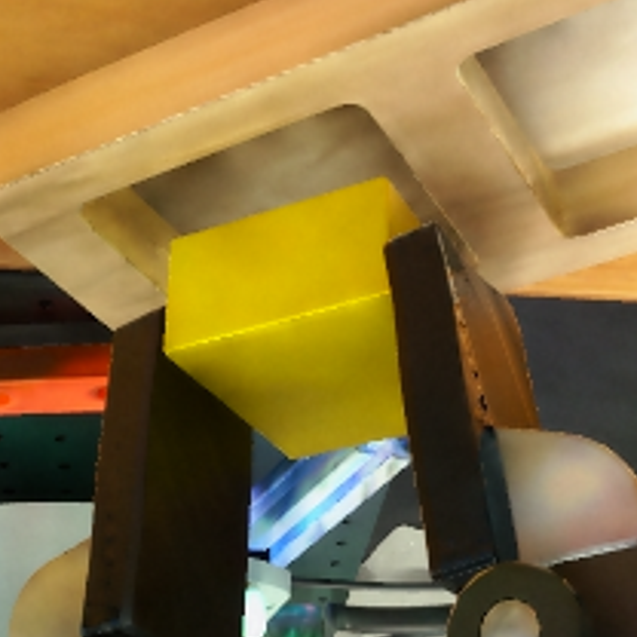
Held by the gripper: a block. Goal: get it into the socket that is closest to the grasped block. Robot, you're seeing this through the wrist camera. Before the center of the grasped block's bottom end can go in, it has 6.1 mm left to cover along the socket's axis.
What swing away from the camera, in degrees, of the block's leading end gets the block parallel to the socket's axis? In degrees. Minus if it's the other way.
+1.3

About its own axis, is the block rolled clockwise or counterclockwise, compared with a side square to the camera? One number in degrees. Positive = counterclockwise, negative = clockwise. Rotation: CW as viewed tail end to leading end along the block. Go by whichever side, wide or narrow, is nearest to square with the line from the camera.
+24.0
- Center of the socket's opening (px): (284, 238)
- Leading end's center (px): (333, 273)
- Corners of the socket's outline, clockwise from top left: (69, 207), (358, 98), (483, 266), (227, 345)
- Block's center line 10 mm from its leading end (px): (336, 344)
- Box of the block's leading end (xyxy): [169, 171, 485, 355]
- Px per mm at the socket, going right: 7.8
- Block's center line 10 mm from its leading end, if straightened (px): (338, 343)
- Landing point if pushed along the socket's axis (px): (330, 233)
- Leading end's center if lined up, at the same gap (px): (285, 277)
